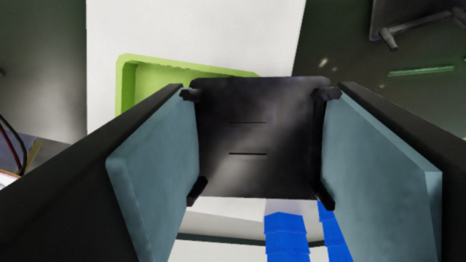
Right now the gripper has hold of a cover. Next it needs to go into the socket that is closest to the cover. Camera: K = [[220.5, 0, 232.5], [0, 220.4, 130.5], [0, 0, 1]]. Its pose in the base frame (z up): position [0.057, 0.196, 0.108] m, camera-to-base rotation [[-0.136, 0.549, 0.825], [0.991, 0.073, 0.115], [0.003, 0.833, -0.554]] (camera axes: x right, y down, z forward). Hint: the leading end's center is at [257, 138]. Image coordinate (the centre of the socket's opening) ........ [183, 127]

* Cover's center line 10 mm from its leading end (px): [257, 144]
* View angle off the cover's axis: 10°
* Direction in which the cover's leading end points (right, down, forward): [0.10, -0.14, 0.99]
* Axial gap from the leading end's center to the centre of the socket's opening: 11 mm
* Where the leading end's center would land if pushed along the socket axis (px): [255, 131]
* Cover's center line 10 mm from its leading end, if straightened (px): [259, 147]
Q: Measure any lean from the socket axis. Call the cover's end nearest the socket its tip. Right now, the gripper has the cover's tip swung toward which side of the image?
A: Right
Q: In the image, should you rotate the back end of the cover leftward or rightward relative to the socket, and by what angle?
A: Rightward, 3°
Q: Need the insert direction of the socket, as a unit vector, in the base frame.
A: [0.68, 0.14, -0.72]
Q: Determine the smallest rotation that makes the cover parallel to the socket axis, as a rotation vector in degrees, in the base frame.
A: [-3, 4, -2]
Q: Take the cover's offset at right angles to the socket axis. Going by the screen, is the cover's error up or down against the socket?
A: The error is down on the screen.
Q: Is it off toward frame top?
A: No
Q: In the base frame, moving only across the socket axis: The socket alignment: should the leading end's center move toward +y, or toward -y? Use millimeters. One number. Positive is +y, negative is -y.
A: -27
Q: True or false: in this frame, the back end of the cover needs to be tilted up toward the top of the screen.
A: False
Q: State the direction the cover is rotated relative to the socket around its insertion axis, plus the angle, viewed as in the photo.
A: counterclockwise, 9°
